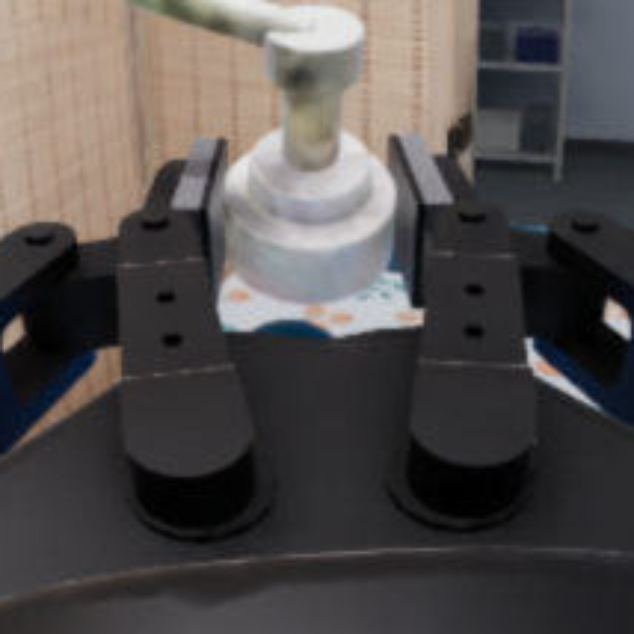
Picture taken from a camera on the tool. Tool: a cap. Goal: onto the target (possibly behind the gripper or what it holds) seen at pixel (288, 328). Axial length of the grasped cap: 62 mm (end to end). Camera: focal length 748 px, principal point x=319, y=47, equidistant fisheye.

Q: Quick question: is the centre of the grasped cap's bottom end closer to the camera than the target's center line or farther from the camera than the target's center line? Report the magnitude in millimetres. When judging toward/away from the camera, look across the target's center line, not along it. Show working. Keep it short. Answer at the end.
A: Leading end at x=308, y=245, target at x=288, y=328
Gap along the axis ≈ 19.4 mm
Pushed straight on, it lands at x=308, y=322
Its miss has a component of 5.5 px farther from the camera
Scale that way ≈ 2.18 px/mm
Offset = 5.5 / 2.18 = 2.5 mm
=> 2.5 mm farther
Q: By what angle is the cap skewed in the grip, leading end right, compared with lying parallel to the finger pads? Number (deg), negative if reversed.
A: -2
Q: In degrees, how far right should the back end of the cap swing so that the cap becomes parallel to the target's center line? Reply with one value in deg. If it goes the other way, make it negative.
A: -1
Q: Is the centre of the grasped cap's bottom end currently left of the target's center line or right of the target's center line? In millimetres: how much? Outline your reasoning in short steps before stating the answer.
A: Leading end at x=308, y=245, target at x=288, y=328
Gap along the axis ≈ 19.4 mm
Pushed straight on, it lands at x=308, y=322
Its miss has a component of 19.2 px right
Scale that way ≈ 4.48 px/mm
Offset = 19.2 / 4.48 = 4.3 mm
=> 4.3 mm right
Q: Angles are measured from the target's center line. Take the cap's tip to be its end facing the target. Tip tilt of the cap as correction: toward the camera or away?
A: As correction, the tip should be tilted 20° toward the camera.
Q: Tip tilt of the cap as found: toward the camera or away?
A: As found, the tip is tilted 20° away from the camera.
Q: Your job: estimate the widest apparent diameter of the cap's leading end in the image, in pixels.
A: 167
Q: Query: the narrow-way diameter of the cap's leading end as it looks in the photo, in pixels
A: 115
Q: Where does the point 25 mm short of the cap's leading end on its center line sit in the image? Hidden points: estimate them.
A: x=310, y=153
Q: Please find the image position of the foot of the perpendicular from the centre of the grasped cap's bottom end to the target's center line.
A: x=288, y=250
